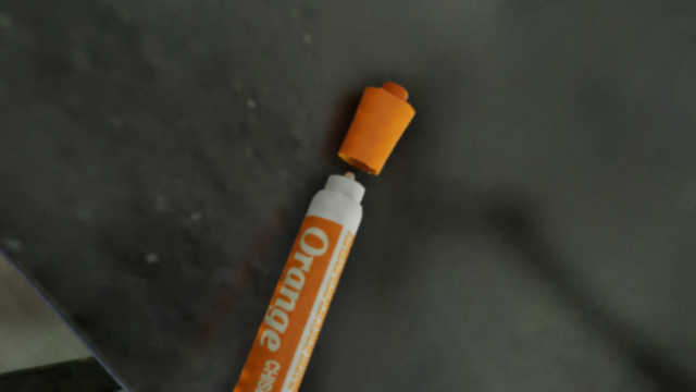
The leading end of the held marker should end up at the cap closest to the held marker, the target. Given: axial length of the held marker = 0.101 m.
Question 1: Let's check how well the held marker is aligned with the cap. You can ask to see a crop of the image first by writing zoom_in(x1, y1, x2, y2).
zoom_in(260, 120, 430, 290)
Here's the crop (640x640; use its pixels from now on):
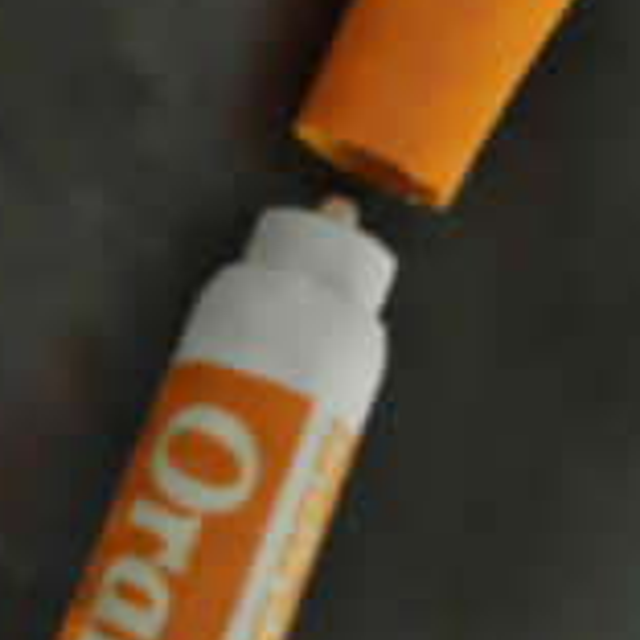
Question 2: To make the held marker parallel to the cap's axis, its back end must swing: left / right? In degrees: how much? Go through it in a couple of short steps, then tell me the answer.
Leading end at [343, 200]
30 mm back along its center line: [219, 519]
If it were straight, that would be at [184, 511]
The difference has a component of 34.4 px right
At about 11.95 px/mm, that's 34.4 / 11.95 = 2.9 mm
Its back end leans asin(2.9 / 30) = 6° that way, so its leading end points left
Answer: 6 degrees left
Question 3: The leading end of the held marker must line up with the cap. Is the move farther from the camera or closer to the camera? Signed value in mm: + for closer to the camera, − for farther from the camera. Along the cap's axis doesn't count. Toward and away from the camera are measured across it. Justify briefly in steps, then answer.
Leading end at [343, 200], cap at [370, 166]
Gap along the axis ≈ 3.8 mm
Pushed straight in, it lands at [363, 162]
Its miss has a component of 1.1 px closer to the camera
Scale that way ≈ 1.9 px/mm
Offset = 1.1 / 1.9 = 0.6 mm
Answer: -0.6
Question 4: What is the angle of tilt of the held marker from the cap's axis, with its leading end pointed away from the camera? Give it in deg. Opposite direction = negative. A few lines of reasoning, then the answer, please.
If it were straight, the held marker would be seen about 82° from end-on
It's seen about 69° from end-on
Its back end leans 82 - 69 = 13° closer to the camera, so its leading end points farther from the camera
Answer: 13
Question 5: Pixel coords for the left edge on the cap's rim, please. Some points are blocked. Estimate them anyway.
[301, 131]
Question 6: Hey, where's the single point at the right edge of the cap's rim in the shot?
[439, 202]
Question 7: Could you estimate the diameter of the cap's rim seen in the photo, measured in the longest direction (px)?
155
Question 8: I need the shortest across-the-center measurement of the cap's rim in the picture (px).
25
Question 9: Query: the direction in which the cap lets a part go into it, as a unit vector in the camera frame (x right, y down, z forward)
[0.45, -0.89, 0.11]
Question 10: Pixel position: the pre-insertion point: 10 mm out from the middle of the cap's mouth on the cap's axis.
[318, 268]
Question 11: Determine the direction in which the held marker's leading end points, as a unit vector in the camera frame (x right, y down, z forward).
[0.34, -0.89, 0.31]
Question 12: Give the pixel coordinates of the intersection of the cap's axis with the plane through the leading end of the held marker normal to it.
[350, 205]
